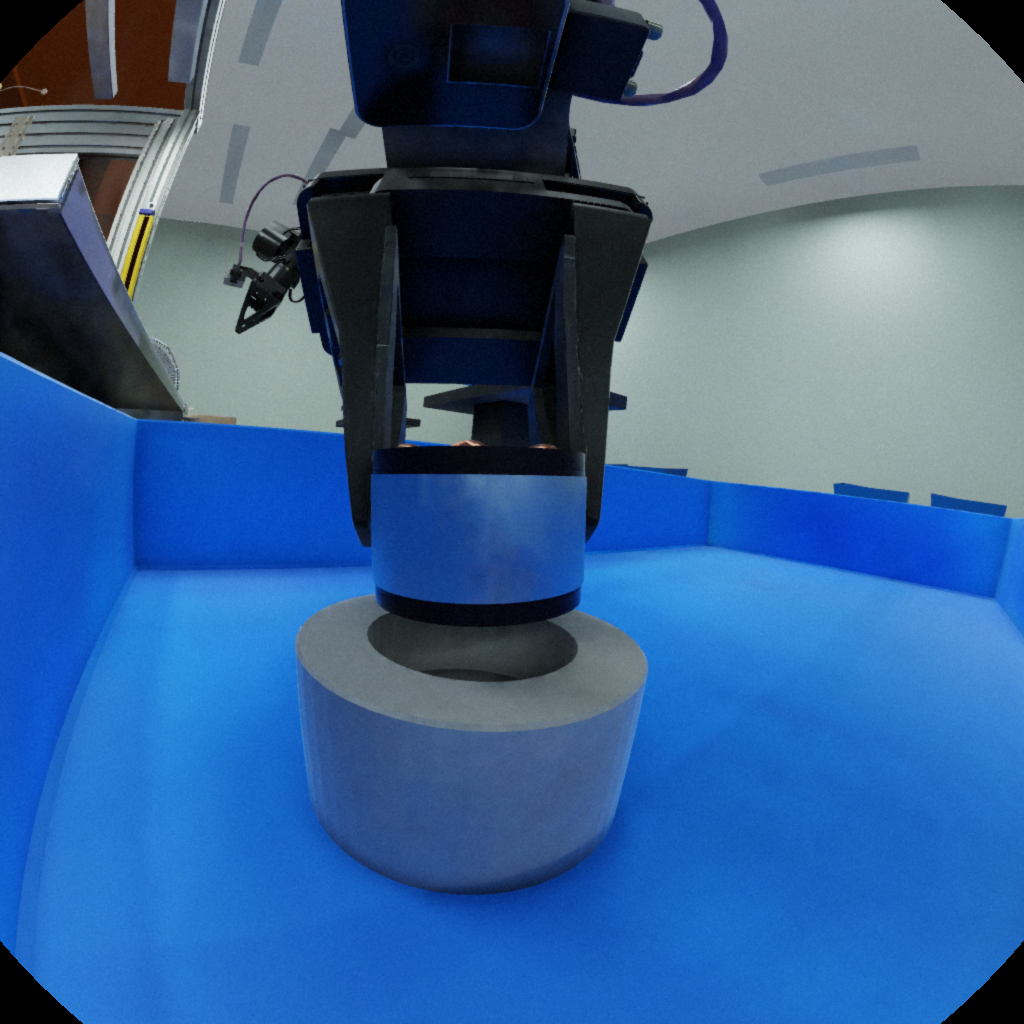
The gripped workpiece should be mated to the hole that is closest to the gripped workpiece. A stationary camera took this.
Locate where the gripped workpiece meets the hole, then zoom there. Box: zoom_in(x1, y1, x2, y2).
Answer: zoom_in(290, 420, 700, 830)
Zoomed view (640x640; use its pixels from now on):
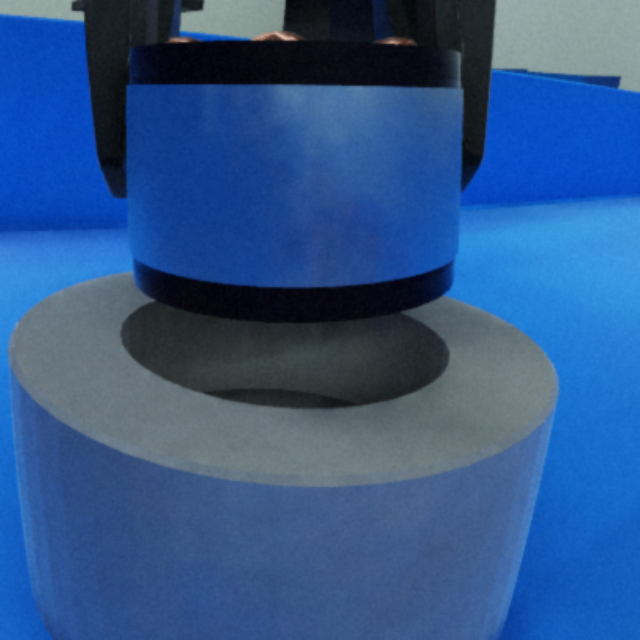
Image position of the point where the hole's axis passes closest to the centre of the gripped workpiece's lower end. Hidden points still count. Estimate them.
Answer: (290, 272)
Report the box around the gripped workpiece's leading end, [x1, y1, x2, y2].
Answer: [134, 240, 452, 322]
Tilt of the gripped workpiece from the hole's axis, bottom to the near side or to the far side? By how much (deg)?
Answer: 1° to the near side
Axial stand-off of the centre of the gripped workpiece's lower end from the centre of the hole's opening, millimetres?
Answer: 7.4 mm
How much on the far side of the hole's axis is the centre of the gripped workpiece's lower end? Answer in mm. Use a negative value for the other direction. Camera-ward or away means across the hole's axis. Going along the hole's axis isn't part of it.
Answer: +0.1
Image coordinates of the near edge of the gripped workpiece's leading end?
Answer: (290, 323)
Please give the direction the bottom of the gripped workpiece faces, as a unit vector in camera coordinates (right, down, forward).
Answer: [-0.01, 1.00, 0.07]
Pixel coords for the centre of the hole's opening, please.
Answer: (285, 335)
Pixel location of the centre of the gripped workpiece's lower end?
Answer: (293, 272)
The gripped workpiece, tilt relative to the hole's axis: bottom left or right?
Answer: right
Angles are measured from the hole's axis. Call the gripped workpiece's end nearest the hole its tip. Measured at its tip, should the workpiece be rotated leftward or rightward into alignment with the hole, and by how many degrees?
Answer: Leftward, 4°
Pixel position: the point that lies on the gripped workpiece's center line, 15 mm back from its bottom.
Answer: (294, 135)
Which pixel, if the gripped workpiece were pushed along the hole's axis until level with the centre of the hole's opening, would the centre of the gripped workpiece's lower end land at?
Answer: (288, 335)
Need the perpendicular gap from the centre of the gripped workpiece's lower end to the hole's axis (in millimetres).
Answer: 0.4
